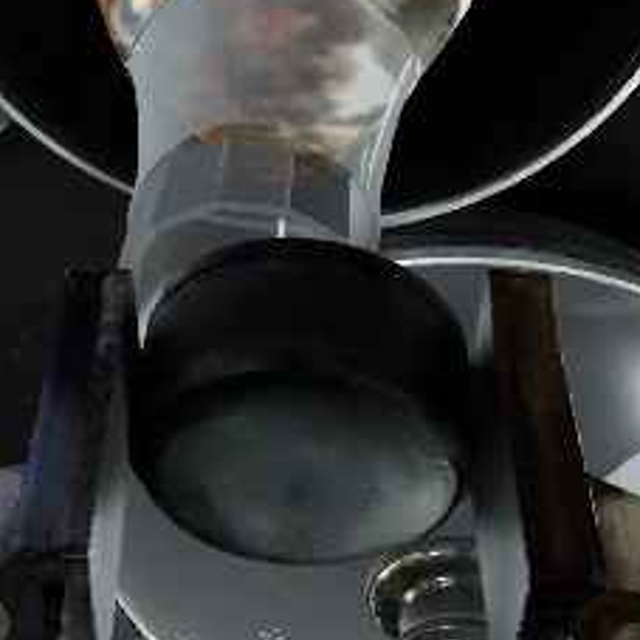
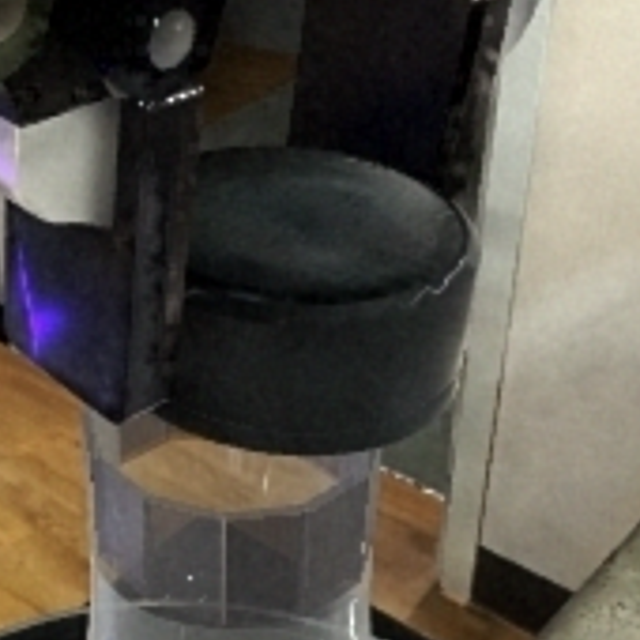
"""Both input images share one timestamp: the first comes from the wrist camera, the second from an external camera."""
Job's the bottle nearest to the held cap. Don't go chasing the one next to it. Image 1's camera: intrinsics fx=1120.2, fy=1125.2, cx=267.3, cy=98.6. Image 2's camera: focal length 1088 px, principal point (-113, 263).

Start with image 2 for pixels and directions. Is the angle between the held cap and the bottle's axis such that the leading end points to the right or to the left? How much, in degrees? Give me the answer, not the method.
Left, 3°
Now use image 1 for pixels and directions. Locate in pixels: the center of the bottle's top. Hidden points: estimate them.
(246, 307)
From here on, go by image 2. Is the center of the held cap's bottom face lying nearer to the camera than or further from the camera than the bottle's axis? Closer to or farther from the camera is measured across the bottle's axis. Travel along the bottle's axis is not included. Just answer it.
Further
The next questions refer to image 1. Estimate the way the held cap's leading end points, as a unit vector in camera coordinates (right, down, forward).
[0.06, -0.59, 0.81]
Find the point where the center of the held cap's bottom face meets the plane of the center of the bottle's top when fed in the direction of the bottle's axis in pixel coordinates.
(308, 310)
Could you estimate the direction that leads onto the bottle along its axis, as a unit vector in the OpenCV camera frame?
[0.07, -0.53, 0.85]
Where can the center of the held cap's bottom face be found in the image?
(307, 343)
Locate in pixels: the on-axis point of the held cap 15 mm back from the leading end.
(303, 444)
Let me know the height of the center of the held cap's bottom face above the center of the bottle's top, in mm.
6 mm
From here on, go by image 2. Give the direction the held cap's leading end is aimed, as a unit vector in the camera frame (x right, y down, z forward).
[0.10, 0.85, 0.52]
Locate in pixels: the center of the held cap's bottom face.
(273, 353)
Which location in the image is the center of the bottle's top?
(225, 421)
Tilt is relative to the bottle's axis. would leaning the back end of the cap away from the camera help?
yes
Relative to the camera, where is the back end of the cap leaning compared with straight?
Toward the camera
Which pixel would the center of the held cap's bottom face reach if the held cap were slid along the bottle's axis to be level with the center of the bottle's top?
(272, 393)
